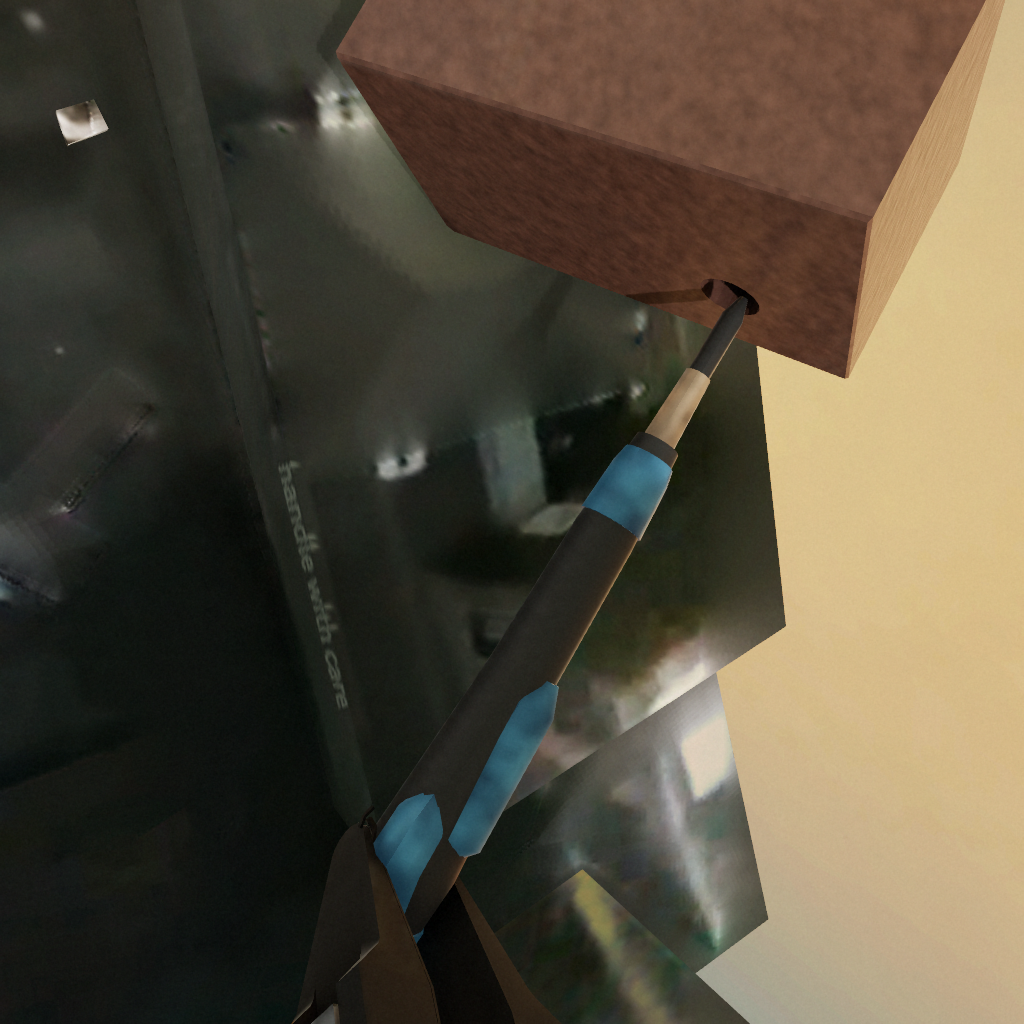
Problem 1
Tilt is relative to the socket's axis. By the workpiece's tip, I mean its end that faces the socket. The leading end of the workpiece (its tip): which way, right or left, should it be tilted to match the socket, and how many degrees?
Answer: Left, 3°

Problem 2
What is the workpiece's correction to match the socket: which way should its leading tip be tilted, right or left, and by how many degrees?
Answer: Left, 3 degrees

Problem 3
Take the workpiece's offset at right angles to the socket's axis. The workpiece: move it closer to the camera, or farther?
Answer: Farther

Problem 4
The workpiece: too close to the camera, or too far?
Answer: Too close

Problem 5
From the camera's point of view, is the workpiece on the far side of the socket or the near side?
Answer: The near side

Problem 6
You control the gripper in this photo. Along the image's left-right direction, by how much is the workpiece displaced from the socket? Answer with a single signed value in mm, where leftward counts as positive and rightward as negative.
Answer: -2.3 mm
